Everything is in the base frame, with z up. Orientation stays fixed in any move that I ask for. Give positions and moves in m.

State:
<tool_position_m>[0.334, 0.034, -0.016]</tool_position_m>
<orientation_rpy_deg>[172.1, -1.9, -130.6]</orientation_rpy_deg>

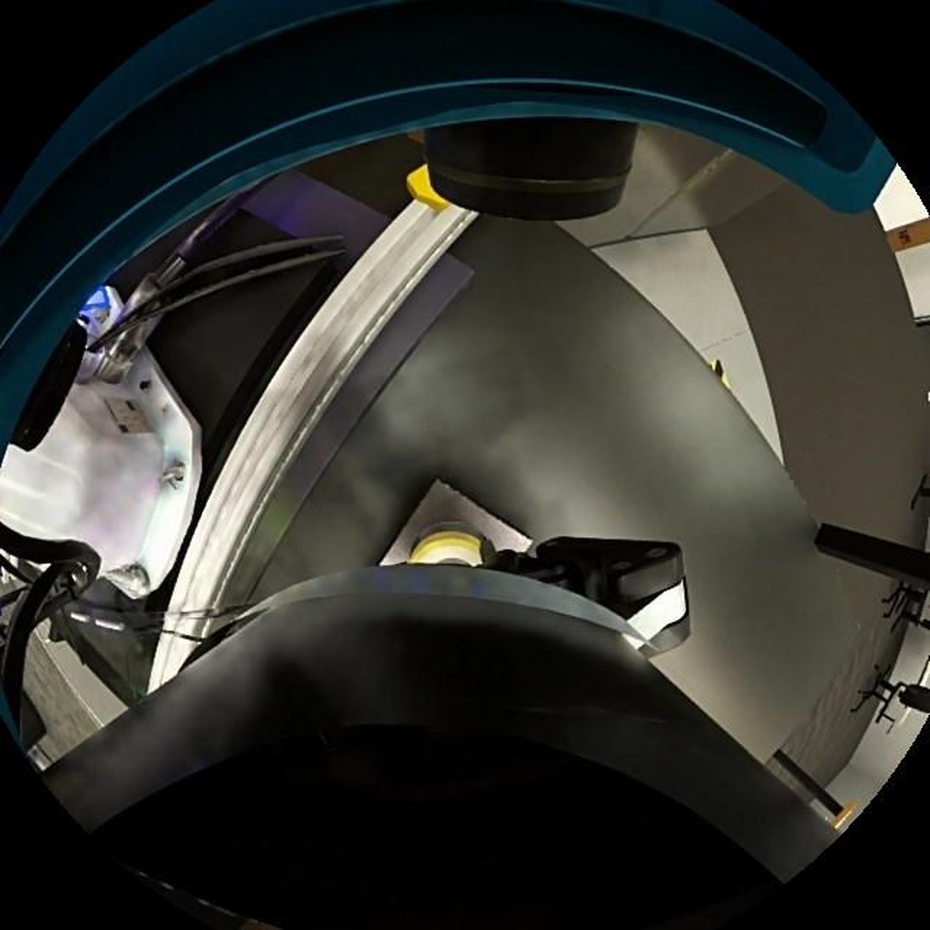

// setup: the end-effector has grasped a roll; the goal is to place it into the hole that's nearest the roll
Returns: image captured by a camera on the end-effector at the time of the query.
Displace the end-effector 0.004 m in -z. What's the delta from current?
[0.000, 0.000, -0.004]

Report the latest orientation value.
[172.1, -1.9, -130.6]
